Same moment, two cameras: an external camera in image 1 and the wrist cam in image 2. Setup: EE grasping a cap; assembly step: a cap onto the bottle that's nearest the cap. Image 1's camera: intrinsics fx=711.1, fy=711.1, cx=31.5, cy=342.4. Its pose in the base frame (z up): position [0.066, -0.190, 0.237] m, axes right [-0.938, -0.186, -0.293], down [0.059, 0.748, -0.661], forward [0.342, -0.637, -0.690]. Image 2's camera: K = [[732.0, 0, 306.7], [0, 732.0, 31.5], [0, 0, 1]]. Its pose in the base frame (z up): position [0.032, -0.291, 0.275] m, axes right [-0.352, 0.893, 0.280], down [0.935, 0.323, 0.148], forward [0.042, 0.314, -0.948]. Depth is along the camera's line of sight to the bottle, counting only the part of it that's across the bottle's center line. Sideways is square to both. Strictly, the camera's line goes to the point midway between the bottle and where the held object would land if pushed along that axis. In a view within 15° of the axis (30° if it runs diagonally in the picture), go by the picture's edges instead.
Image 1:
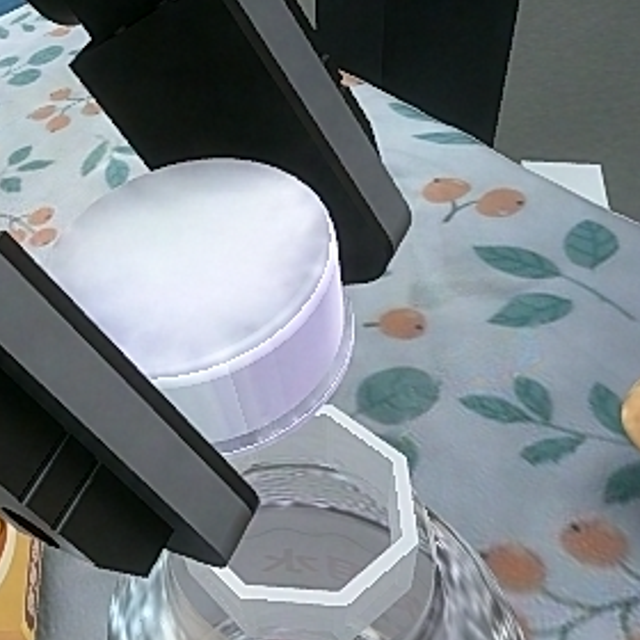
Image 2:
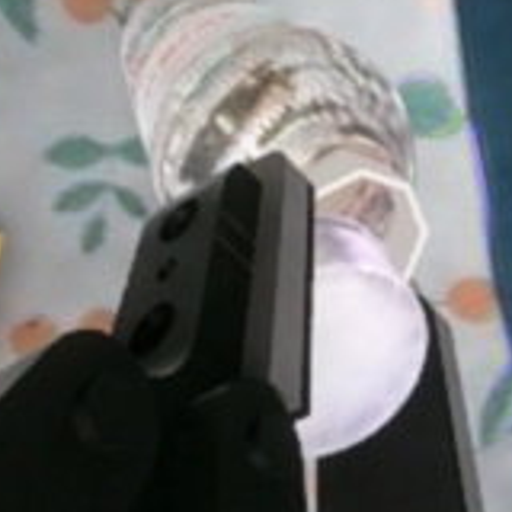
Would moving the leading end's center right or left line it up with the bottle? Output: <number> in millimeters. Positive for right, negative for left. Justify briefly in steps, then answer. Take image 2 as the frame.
Leading end at (298, 307), bottle at (359, 241)
Gap along the axis ≈ 12.3 mm
Pushed straight on, it lands at (278, 269)
Its miss has a component of 83.5 px left
Scale that way ≈ 6.0 px/mm
Offset = 83.5 / 6.0 = 13.9 mm
Final answer: +13.9
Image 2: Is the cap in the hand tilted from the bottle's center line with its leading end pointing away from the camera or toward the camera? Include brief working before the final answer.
If it were straight, the cap would be seen about 33° from end-on
It's seen about 39° from end-on
Its tail end leans 39 - 33 = 6° away from the camera, so its leading end points toward the camera
Final answer: toward
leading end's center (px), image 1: (201, 340)
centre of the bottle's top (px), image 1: (288, 493)
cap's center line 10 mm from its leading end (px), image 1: (179, 281)
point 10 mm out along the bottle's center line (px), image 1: (284, 442)
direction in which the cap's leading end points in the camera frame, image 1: [0.39, 0.60, 0.70]
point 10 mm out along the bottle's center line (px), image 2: (381, 267)
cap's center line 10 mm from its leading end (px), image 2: (319, 350)
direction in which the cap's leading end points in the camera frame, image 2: [-0.31, -0.26, 0.92]
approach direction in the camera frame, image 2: [-0.28, -0.15, 0.95]
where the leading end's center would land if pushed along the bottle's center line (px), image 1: (213, 406)
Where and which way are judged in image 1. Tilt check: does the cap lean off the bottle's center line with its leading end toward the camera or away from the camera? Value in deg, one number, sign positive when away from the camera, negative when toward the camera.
+3
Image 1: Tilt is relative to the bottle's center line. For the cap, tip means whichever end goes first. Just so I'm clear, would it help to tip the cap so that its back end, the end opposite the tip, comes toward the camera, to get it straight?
No
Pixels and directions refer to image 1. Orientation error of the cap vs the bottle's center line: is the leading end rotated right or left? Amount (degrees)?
right, 6°
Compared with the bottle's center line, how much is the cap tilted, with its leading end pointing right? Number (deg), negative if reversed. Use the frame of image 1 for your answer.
+6
